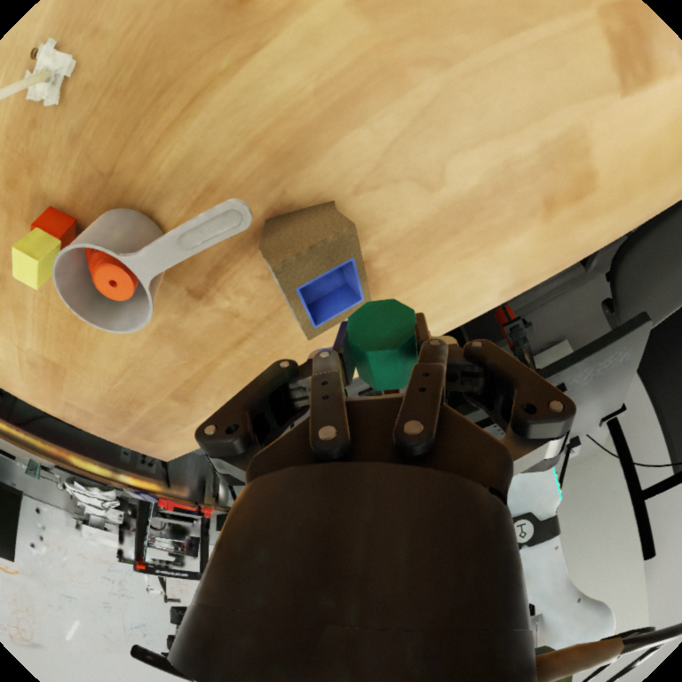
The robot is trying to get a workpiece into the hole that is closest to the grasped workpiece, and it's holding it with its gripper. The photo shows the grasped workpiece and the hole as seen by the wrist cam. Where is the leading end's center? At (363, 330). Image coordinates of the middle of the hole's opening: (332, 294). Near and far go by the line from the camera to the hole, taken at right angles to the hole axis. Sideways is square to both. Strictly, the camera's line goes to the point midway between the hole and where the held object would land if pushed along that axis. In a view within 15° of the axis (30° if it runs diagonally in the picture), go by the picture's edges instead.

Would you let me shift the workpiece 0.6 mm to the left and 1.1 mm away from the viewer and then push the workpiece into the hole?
No. That move goes the wrong way. Tilt the workpiece's rear end 15° to the left, pivoting on its leading end. Roll it 3° anticlockwise, as seen from its rear end. Shift the workpiece 0.6 mm to the left and 1.1 mm toward the viewer. Then slide it straight in.
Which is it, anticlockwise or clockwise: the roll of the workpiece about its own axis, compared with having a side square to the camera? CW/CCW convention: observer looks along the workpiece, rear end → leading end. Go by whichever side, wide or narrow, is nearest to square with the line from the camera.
clockwise
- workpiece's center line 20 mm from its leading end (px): (387, 346)
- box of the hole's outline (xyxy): [299, 260, 361, 326]
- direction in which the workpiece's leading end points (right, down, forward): [-0.64, -0.47, 0.61]
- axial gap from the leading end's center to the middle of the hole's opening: 37.8 mm
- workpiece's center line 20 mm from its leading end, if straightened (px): (381, 353)
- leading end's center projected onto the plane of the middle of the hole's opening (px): (334, 295)
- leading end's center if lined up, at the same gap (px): (361, 330)
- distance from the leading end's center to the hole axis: 1.2 mm
